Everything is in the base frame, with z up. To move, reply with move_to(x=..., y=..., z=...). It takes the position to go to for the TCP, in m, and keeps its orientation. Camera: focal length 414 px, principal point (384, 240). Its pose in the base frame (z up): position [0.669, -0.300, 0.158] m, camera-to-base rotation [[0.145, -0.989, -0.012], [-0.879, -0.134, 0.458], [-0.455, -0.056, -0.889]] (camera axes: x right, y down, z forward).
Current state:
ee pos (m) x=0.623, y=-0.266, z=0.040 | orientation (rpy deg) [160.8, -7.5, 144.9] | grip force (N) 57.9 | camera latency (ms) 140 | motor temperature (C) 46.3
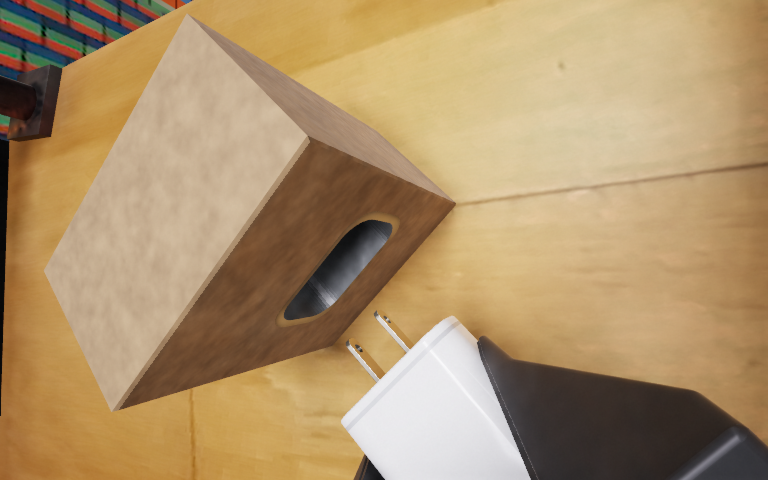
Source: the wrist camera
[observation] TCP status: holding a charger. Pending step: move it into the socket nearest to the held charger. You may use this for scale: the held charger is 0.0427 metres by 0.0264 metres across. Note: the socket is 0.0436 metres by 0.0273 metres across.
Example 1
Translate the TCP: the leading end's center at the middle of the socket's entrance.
move_to(x=0.637, y=-0.253, z=0.037)
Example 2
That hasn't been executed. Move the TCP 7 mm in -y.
move_to(x=0.623, y=-0.273, z=0.040)
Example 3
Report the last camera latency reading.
140 ms
